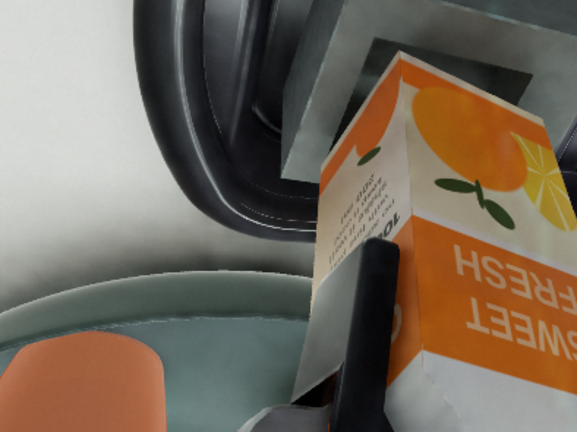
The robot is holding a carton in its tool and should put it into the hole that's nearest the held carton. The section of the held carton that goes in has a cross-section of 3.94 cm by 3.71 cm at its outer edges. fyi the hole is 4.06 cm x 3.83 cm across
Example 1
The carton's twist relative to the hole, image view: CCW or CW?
CW
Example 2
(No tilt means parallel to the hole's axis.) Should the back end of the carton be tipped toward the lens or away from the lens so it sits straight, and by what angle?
Away from the lens, 5.6°
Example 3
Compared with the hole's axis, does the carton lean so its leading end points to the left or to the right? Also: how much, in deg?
2.7 deg right
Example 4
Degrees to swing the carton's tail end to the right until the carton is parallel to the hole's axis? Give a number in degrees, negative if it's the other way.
2.7
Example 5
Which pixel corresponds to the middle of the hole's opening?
(428, 117)
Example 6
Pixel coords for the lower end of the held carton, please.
(431, 142)
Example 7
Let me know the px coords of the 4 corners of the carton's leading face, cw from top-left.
(399, 49), (543, 118), (458, 219), (320, 166)
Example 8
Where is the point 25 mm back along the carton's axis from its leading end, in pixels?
(441, 218)
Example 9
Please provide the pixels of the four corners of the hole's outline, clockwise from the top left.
(374, 37), (534, 74), (472, 182), (325, 158)
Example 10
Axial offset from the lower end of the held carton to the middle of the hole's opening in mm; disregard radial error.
8.3 mm
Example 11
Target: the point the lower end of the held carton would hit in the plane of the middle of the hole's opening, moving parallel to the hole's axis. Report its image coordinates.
(426, 119)
